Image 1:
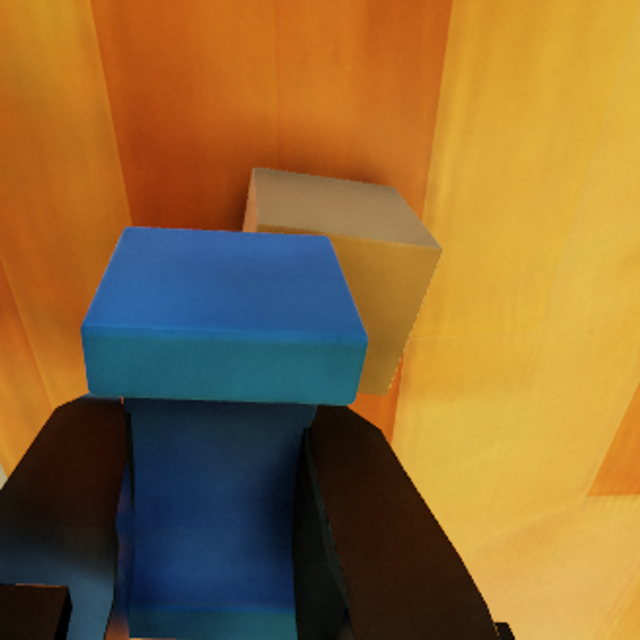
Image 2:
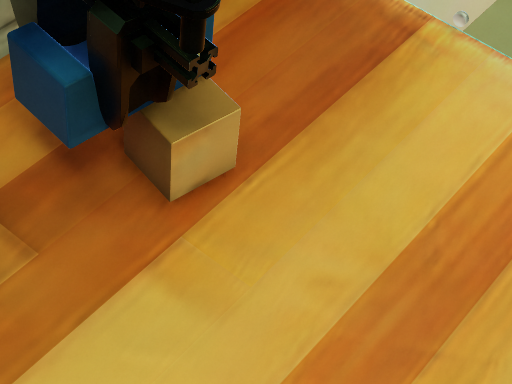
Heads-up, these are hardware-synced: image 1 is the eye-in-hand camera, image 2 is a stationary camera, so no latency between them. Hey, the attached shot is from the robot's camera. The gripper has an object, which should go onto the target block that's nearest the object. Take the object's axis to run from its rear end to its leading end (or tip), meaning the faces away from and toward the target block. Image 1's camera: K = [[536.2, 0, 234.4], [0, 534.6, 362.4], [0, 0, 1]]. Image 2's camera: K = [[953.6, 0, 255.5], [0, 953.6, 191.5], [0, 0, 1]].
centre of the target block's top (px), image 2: (181, 99)
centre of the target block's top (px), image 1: (328, 319)
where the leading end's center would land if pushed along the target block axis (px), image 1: (220, 383)

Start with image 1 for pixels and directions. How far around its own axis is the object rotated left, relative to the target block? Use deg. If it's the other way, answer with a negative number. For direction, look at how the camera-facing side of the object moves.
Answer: 5.1

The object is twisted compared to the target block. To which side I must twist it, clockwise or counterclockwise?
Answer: Clockwise
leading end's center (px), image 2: (115, 84)
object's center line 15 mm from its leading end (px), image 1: (218, 453)
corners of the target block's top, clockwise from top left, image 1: (255, 220), (447, 247), (387, 399), (228, 380)
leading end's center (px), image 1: (220, 393)
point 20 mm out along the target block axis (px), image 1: (349, 396)
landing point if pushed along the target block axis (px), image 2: (115, 90)
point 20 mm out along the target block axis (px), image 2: (183, 55)

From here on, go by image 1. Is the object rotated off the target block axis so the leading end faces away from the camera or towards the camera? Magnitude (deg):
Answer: 0.9° away

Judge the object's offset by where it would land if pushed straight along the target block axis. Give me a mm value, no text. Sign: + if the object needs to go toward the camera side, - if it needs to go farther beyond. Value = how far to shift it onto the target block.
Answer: 11.1

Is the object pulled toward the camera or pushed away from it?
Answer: pushed

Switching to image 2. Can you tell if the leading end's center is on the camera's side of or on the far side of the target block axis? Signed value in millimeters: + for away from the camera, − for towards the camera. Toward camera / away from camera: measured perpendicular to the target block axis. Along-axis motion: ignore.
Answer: 4.2

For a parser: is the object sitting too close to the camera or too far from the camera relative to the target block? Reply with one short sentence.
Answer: It is too far from the camera.
